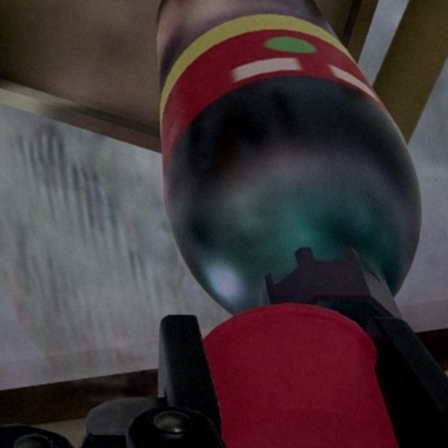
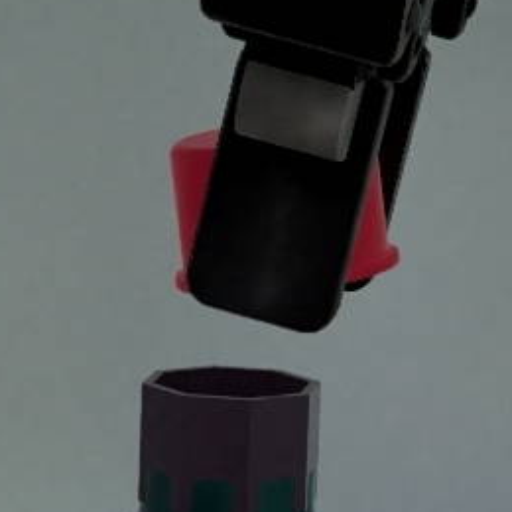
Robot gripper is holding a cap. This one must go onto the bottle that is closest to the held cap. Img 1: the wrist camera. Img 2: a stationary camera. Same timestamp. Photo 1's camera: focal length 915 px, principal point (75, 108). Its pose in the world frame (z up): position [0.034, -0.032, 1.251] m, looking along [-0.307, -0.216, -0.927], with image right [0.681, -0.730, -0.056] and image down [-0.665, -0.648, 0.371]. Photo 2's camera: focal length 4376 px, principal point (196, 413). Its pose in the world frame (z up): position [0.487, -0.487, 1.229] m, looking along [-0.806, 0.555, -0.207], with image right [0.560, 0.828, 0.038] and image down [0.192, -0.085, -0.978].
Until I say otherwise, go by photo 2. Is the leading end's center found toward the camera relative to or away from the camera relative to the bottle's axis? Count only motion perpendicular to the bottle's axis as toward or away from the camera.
Away
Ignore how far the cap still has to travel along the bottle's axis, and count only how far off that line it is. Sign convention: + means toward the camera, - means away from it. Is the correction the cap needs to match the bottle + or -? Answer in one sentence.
The correction is +.
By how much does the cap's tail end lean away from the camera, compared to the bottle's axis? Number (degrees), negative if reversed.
+1
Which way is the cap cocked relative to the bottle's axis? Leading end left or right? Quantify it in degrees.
Right, 9°
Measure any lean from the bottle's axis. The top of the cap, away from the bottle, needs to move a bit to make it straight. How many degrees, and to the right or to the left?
9° to the right
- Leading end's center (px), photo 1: (282, 372)
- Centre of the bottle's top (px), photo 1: (338, 349)
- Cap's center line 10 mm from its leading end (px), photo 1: (291, 418)
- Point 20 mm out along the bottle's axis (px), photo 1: (363, 422)
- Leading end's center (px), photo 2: (288, 274)
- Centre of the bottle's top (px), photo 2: (232, 381)
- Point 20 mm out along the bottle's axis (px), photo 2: (237, 243)
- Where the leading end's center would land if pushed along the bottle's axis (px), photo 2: (284, 367)
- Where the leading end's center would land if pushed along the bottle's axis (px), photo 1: (271, 325)
